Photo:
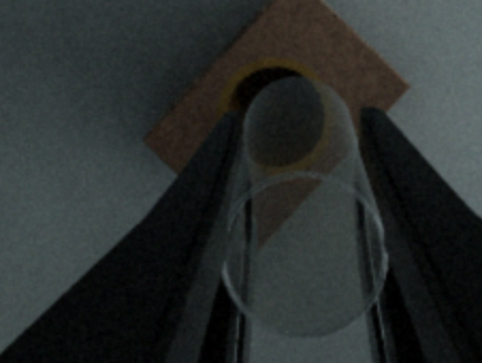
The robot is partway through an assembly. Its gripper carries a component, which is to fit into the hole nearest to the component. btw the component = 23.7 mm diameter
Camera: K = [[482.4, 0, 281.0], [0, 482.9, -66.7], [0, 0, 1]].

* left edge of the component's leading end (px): (243, 129)
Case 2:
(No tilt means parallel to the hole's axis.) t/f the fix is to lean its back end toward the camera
true
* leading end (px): (297, 130)
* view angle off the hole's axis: 18.2°
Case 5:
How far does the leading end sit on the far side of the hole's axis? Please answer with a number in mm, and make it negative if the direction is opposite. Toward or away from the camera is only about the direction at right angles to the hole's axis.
-2
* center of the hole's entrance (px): (275, 116)
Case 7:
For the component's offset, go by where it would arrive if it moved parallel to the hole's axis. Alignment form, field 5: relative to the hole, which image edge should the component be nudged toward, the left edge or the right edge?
Left edge
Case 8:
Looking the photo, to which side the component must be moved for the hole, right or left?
Left
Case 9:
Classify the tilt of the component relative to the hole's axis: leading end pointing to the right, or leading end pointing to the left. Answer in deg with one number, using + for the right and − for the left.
0.2
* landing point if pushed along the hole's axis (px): (296, 109)
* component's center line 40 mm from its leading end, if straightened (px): (304, 236)
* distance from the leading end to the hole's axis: 6 mm
